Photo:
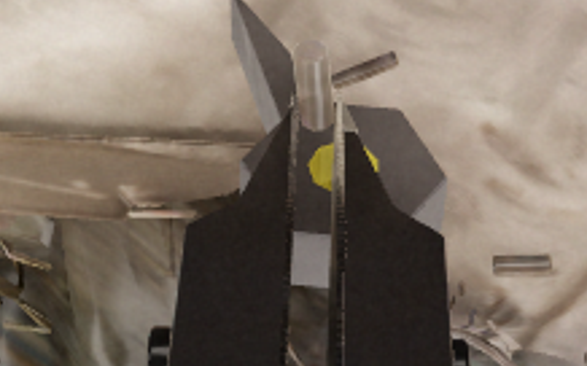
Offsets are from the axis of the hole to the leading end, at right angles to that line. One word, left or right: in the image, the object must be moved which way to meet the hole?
right
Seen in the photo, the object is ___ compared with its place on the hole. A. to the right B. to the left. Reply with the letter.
B
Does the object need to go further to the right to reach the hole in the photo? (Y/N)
Y
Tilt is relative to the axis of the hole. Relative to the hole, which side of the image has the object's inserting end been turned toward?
Right
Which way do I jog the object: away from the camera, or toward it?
away
